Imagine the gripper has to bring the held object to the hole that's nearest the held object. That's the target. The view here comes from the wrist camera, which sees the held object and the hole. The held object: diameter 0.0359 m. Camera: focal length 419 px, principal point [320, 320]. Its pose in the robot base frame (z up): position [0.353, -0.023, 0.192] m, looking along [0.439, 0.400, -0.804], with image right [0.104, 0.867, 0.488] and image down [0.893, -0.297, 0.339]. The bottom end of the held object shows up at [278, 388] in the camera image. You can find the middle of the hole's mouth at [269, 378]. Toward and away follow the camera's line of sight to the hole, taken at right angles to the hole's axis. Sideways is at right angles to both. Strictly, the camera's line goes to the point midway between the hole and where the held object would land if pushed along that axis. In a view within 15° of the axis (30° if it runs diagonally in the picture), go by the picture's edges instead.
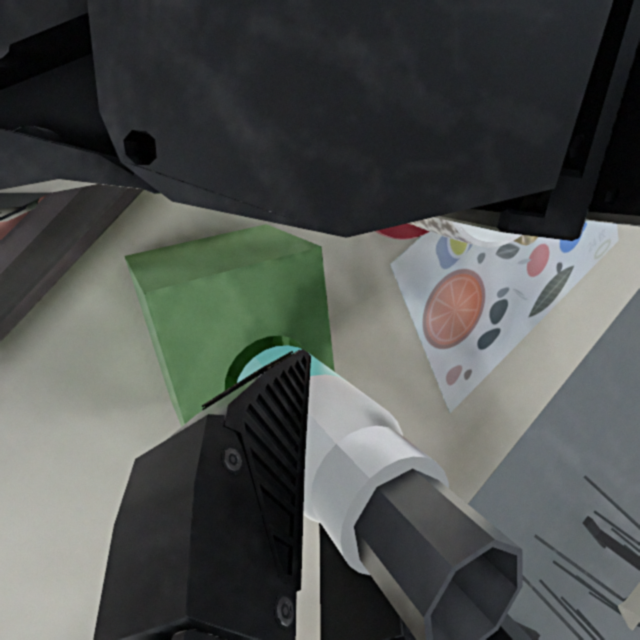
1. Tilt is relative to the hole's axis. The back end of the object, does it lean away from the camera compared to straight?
No
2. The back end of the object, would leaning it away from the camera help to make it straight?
Yes
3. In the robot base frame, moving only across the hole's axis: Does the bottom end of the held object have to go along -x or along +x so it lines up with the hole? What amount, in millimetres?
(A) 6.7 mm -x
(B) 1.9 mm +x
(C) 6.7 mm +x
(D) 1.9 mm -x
D
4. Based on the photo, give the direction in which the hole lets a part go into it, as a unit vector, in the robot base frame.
[0.00, 0.00, -1.00]
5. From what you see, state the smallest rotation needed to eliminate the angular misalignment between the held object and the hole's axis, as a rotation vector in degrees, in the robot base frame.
[-2, 7, 0]
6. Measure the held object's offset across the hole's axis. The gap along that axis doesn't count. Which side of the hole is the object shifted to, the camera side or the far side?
The far side, 2.2 mm.
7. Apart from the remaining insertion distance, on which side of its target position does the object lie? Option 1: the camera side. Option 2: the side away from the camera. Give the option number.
2
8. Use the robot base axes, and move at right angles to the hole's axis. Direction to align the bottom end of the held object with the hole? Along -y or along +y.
-y
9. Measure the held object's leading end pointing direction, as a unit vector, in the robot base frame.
[0.13, 0.04, -0.99]
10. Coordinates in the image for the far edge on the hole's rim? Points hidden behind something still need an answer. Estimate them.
[292, 405]
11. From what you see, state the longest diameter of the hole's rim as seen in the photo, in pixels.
95
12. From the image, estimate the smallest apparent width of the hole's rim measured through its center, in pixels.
75
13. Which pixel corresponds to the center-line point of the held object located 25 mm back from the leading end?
[304, 415]
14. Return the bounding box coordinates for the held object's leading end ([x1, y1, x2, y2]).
[234, 345, 318, 429]
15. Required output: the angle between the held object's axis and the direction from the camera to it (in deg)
31
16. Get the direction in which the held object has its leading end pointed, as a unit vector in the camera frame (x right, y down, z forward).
[-0.44, -0.23, 0.87]
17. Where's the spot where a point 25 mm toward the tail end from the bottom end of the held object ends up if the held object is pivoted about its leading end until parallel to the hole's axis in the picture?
[307, 422]
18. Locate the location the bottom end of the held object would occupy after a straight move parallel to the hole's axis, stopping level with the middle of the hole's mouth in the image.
[272, 381]
